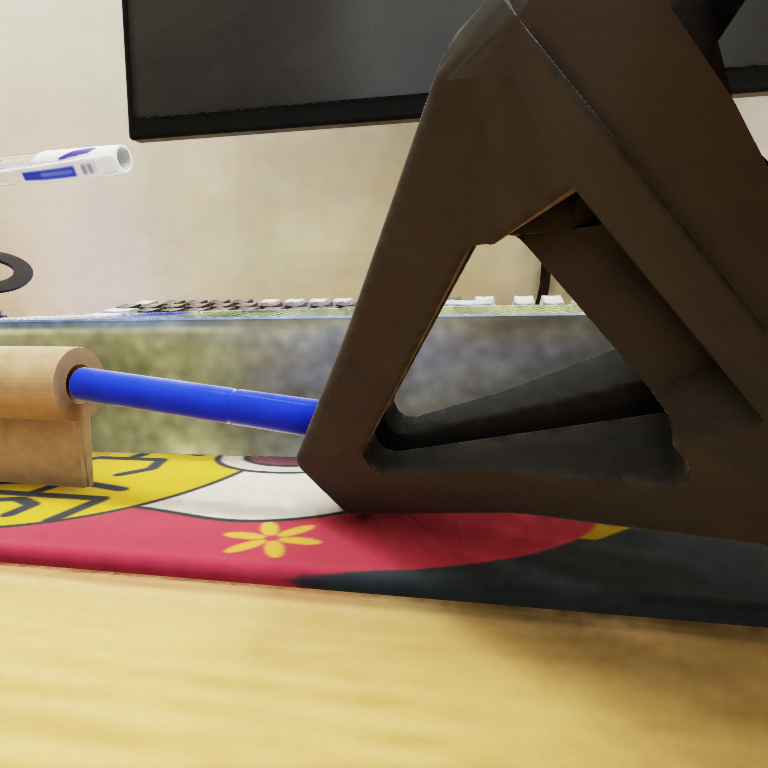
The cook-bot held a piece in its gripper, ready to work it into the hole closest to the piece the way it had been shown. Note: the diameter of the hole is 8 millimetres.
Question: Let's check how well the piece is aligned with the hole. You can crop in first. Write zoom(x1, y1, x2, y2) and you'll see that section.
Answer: zoom(0, 310, 250, 560)
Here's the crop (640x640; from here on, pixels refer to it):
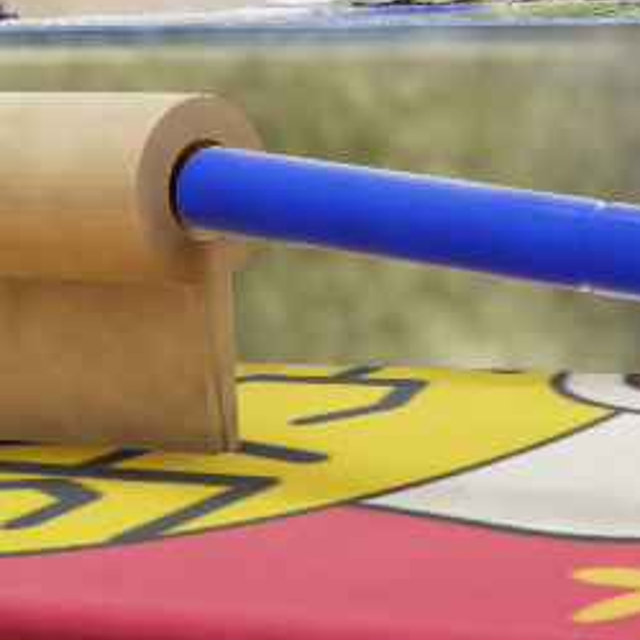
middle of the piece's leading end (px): (205, 188)
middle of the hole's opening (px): (206, 189)
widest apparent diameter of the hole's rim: 103 px
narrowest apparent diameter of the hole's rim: 73 px
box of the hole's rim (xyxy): [168, 138, 241, 241]
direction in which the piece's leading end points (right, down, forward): [-0.95, -0.12, 0.28]
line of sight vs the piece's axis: 50°
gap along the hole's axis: 2.3 mm
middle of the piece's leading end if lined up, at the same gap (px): (230, 190)
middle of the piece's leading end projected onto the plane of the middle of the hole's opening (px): (180, 187)
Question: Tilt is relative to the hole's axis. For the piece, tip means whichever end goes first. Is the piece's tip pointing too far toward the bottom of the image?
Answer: No
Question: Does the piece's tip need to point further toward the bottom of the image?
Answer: Yes
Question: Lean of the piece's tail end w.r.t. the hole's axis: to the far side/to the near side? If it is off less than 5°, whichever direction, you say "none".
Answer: none
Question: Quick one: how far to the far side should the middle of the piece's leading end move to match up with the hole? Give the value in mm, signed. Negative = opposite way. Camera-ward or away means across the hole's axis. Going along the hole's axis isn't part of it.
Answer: 2.8
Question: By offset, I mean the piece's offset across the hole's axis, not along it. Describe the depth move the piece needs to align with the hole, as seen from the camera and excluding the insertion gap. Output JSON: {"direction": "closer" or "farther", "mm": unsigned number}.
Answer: {"direction": "farther", "mm": 2.8}
